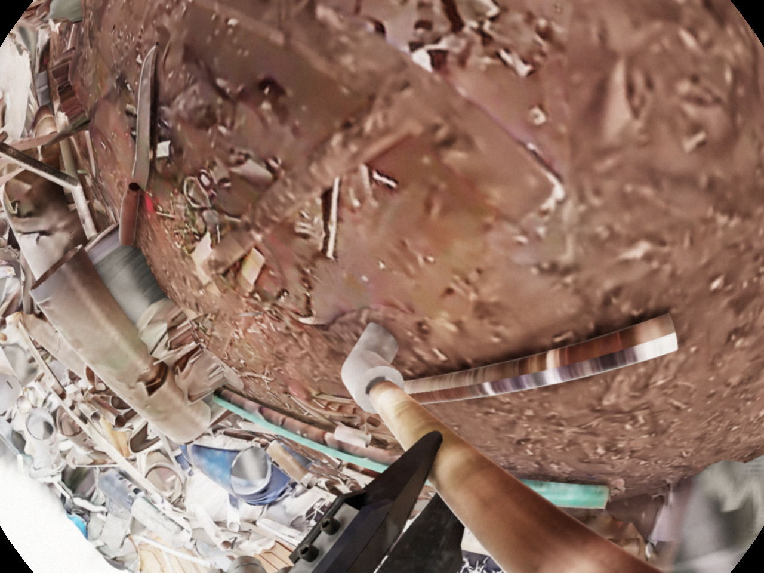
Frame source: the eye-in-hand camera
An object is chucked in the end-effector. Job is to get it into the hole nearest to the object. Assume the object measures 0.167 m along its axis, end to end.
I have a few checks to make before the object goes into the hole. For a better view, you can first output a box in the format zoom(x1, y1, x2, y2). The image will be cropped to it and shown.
zoom(350, 350, 460, 460)
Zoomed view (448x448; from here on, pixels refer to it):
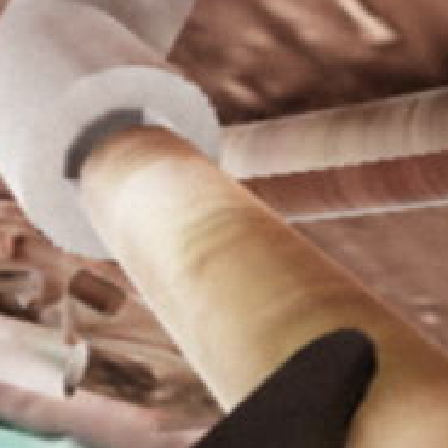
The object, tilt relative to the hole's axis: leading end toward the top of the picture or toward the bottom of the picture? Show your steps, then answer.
Leading end at (141, 184)
50 mm back along its center line: (254, 306)
If it were straight, that would be at (299, 352)
The difference has a component of 52.8 px toward the top of the picture
At about 7.71 px/mm, that's 52.8 / 7.71 = 6.8 mm
Its tail end leans asin(6.8 / 50) = 8° that way, so its leading end points toward the bottom of the picture
Answer: down
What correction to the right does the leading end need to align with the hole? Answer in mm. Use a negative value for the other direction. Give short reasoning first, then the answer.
Leading end at (141, 184), hole at (123, 165)
Gap along the axis ≈ 11.3 mm
Pushed straight in, it lands at (115, 155)
Its miss has a component of 8.6 px to the left
Scale that way ≈ 6.29 px/mm
Offset = 8.6 / 6.29 = 1.4 mm
Answer: 1.4
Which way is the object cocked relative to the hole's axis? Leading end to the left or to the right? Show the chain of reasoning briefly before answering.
Leading end at (141, 184)
50 mm back along its center line: (254, 306)
If it were straight, that would be at (299, 352)
The difference has a component of 45.5 px to the left
At about 8.54 px/mm, that's 45.5 / 8.54 = 5.3 mm
Its tail end leans asin(5.3 / 50) = 6° that way, so its leading end points to the right
Answer: right
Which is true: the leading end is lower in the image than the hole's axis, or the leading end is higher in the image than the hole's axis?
higher
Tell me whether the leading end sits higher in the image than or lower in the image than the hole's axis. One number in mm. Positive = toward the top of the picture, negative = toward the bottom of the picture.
1.8
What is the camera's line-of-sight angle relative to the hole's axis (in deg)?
30°
